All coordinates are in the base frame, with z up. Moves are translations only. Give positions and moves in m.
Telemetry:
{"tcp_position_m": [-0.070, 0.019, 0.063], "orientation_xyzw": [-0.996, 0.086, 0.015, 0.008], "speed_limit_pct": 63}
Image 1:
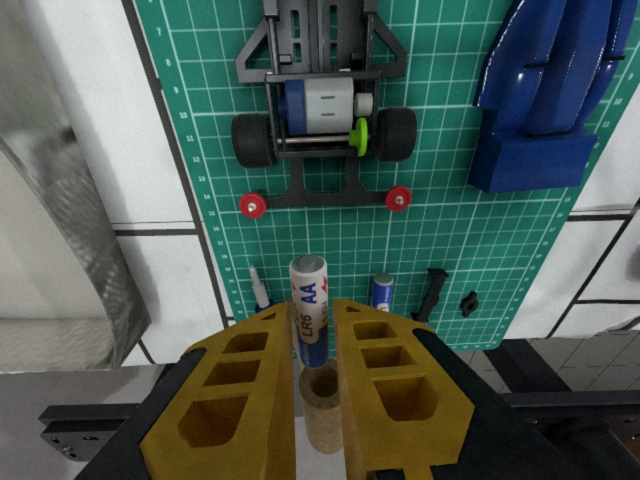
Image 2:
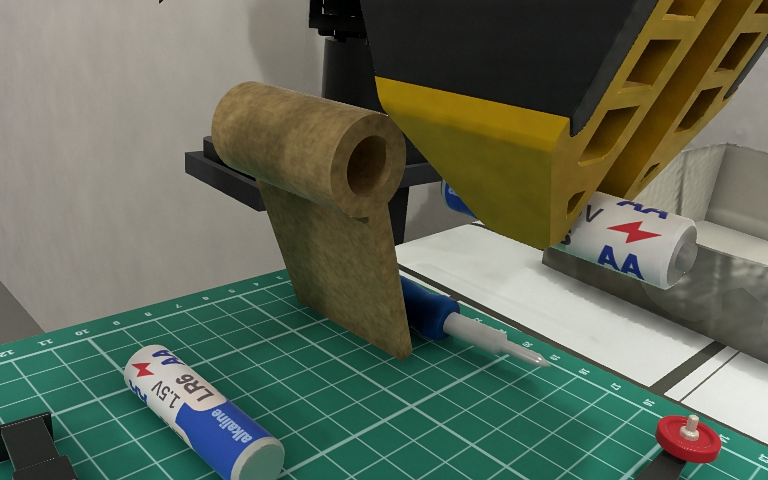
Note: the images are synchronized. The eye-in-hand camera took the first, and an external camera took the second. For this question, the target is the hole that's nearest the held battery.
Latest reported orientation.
[-0.996, 0.086, 0.015, 0.008]
